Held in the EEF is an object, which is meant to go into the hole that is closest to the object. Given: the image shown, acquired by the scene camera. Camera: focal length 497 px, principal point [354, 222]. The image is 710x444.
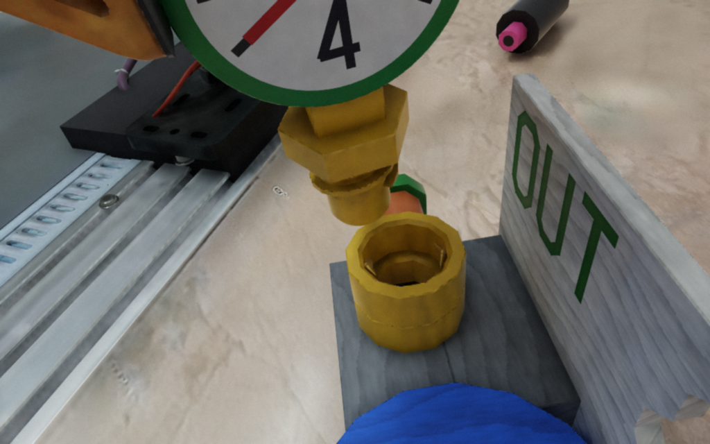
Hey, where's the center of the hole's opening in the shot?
[404, 250]
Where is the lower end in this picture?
[360, 206]
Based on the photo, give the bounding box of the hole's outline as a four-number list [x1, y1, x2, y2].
[360, 220, 449, 284]
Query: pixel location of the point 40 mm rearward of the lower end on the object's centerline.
[333, 60]
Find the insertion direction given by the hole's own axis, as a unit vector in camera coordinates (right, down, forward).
[0.13, 0.74, 0.66]
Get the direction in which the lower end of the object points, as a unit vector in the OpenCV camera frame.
[0.13, 0.65, 0.75]
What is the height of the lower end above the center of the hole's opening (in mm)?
10.2 mm
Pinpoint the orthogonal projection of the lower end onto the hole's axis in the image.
[401, 219]
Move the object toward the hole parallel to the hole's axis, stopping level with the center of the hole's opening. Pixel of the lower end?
[365, 236]
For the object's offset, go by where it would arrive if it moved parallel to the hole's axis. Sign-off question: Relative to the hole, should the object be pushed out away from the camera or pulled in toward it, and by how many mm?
In toward the camera, 6.8 mm
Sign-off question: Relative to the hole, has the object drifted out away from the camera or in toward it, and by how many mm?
Out away from the camera, 6.8 mm
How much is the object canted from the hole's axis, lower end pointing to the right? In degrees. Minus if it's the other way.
+0.9
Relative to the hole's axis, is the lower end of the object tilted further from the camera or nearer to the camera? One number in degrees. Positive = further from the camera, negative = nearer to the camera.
+7.1
